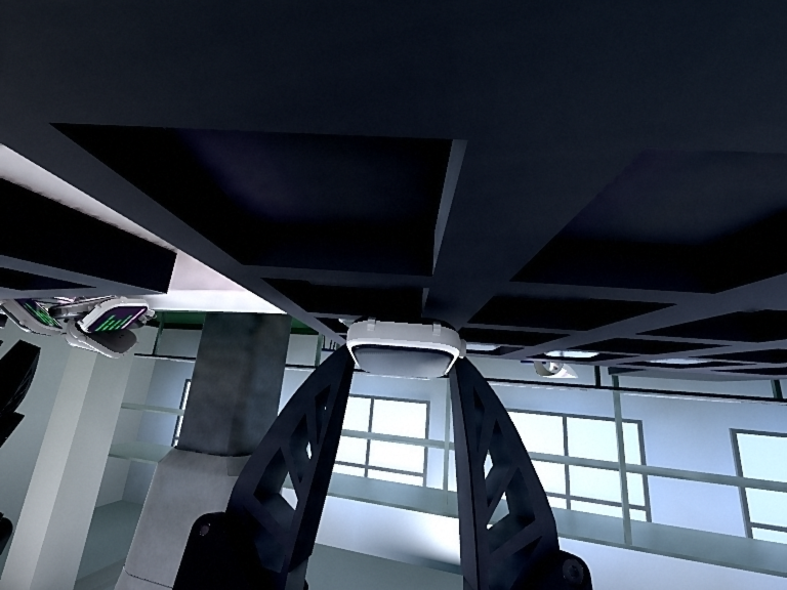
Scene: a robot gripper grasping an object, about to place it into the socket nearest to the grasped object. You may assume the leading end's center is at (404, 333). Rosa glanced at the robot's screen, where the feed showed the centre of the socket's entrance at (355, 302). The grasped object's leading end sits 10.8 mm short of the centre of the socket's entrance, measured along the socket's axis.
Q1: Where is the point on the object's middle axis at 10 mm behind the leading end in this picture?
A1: (402, 359)
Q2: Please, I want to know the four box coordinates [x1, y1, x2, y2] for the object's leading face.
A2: [353, 309, 457, 350]
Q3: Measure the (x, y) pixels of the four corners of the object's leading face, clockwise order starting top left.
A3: (353, 309), (457, 317), (442, 350), (365, 344)
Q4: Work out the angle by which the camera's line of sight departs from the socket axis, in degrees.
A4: 78°
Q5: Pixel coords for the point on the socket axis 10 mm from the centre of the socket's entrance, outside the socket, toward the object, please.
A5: (353, 328)
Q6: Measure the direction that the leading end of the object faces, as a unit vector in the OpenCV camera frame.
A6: [0.08, -0.91, 0.40]
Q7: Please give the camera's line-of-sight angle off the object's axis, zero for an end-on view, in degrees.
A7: 72°
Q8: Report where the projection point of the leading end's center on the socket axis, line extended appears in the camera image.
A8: (352, 330)
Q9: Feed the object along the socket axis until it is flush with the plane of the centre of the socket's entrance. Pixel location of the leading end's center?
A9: (406, 304)
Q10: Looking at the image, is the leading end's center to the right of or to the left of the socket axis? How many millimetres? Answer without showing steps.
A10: right, 19.2 mm
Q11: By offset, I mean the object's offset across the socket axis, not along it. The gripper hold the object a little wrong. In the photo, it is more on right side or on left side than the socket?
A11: Right side
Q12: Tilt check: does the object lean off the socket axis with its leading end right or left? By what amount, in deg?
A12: right, 1°
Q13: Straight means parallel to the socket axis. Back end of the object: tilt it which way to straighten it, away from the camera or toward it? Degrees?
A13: Away from the camera, 10°
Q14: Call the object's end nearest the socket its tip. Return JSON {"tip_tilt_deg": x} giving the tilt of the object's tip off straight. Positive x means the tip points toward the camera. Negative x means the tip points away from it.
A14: {"tip_tilt_deg": -10}
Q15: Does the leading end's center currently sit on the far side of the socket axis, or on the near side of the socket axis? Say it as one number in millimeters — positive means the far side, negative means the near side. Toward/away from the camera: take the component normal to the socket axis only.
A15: -3.8
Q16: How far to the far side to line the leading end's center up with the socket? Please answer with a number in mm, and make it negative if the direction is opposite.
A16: 3.8
